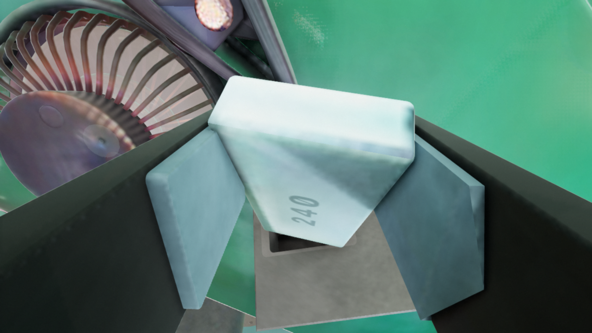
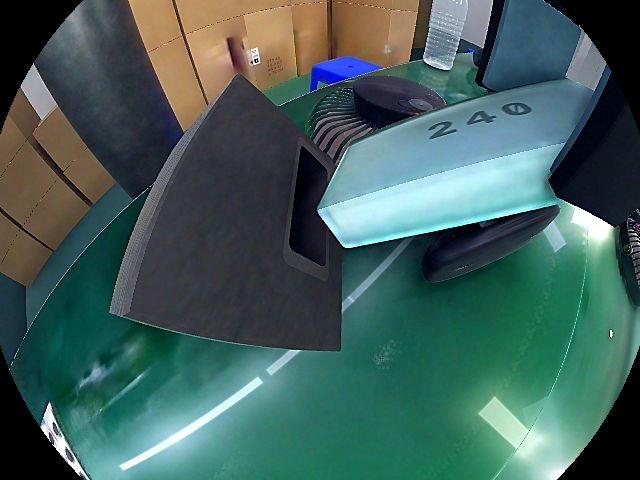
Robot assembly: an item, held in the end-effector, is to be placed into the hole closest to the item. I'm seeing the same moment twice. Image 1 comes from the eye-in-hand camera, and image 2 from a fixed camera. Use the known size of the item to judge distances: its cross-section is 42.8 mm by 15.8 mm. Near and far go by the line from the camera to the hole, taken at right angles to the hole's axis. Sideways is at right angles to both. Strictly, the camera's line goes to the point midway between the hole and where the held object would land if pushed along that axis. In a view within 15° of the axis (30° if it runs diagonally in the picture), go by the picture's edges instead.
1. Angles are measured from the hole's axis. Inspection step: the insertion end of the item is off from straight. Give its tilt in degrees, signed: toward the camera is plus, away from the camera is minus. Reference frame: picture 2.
-4.4°
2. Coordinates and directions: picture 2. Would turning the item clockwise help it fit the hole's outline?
No.
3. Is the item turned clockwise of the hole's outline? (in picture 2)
Yes.
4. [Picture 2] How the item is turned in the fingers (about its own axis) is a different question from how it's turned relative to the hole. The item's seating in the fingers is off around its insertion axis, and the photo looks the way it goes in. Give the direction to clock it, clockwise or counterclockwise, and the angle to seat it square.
counterclockwise, 11.0°
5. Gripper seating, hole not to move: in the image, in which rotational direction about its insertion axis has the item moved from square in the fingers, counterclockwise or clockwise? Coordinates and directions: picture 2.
Clockwise
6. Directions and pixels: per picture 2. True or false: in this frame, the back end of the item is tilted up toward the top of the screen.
False
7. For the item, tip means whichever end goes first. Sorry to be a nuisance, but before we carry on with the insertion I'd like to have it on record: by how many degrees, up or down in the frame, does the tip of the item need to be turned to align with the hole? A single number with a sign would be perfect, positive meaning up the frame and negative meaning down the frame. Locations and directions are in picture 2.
-2.9°
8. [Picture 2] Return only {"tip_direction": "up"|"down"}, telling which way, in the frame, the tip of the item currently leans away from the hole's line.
{"tip_direction": "up"}
